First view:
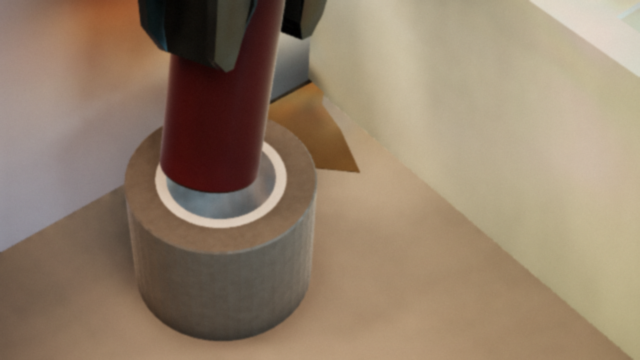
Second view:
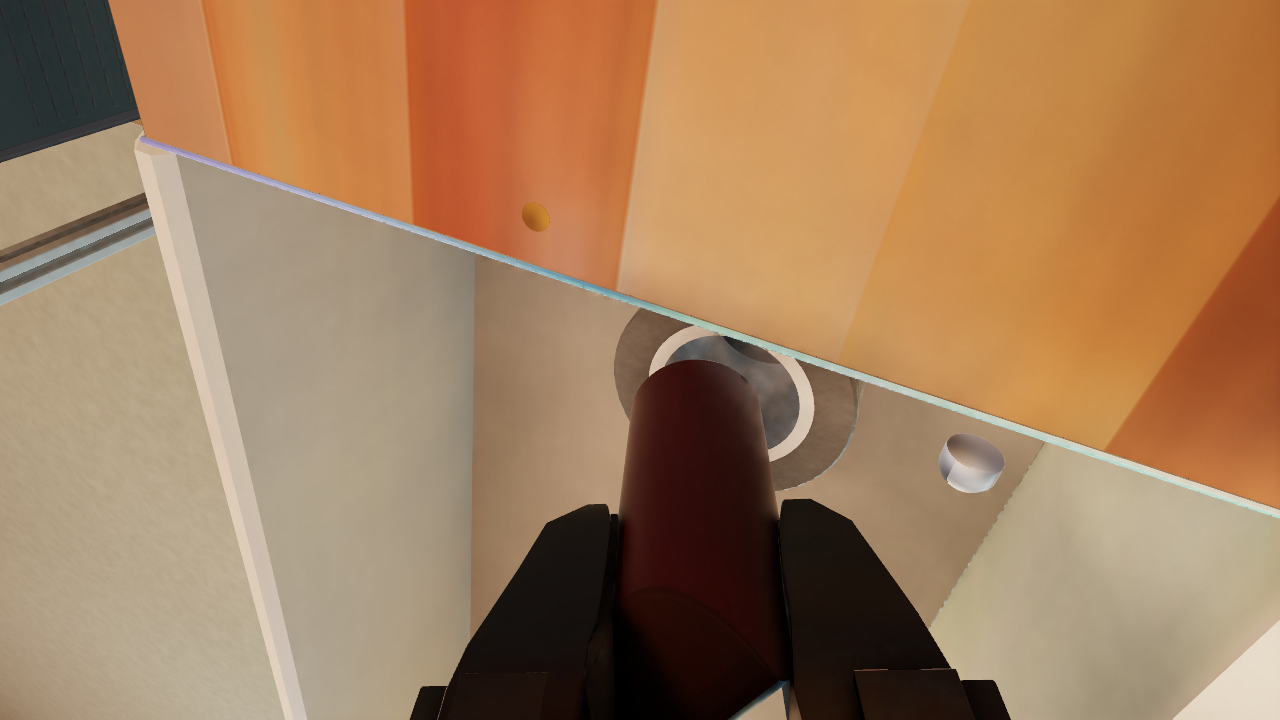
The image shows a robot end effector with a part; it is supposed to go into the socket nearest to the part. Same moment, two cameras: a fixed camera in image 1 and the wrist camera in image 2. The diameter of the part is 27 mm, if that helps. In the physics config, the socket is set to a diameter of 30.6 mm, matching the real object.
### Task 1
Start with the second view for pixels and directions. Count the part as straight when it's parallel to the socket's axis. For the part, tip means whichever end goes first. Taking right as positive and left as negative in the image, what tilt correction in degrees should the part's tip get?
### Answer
14.8°
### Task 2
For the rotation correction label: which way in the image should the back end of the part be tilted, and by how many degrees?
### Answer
Left, 14.8°
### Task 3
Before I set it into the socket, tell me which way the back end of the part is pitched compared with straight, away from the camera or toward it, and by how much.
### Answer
Toward the camera by 12.0°
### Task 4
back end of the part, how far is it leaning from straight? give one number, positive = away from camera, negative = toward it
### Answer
-12.0°
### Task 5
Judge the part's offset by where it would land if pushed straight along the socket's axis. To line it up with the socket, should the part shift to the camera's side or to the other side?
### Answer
the camera's side
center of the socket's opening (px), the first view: (221, 176)
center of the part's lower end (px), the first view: (209, 167)
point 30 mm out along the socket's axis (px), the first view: (218, 100)
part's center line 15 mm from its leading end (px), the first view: (215, 119)
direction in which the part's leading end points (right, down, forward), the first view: [-0.16, 0.85, 0.50]
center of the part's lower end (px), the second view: (695, 415)
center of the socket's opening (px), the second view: (728, 397)
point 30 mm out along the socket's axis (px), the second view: (684, 487)
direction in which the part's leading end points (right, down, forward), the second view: [0.05, -0.46, 0.89]
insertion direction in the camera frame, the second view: [0.36, -0.52, 0.78]
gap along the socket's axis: 8 mm
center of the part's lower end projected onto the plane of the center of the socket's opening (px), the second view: (706, 394)
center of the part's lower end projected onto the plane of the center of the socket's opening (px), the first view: (210, 187)
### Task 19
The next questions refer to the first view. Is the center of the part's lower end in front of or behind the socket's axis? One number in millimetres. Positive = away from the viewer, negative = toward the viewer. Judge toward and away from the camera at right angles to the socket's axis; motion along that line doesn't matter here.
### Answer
-4
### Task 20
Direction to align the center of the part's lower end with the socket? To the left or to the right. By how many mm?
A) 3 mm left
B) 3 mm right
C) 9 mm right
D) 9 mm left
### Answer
B
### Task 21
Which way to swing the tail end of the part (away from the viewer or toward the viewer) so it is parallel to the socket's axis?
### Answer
toward
